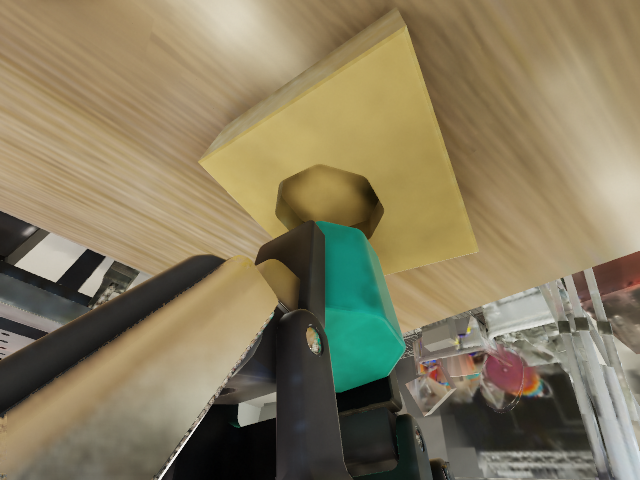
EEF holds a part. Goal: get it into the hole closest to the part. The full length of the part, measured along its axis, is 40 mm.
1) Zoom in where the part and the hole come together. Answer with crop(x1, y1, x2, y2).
crop(150, 70, 510, 430)
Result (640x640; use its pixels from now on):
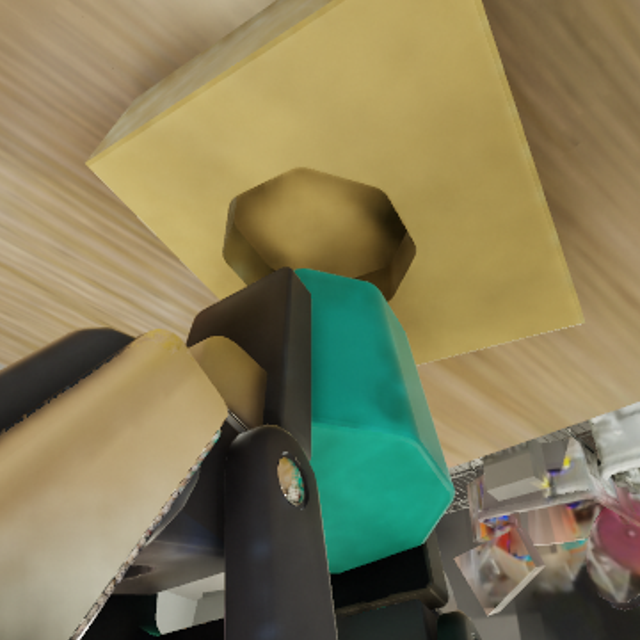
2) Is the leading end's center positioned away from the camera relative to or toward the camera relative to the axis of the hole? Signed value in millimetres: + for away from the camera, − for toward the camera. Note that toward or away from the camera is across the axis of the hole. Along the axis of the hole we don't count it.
17.2
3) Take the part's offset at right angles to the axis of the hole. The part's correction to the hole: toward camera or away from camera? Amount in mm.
Toward camera, 17.2 mm.
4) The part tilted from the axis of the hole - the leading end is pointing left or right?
Left
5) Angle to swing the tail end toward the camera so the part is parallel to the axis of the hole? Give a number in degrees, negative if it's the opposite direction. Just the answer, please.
-12
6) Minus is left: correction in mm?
-2.1 mm
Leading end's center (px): (314, 344)
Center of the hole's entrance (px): (316, 254)
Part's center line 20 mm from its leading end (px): (318, 413)
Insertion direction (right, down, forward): [0.11, -0.72, 0.68]
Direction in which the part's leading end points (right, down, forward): [-0.01, -0.57, 0.82]
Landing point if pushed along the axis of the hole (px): (318, 310)
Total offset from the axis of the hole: 17.3 mm
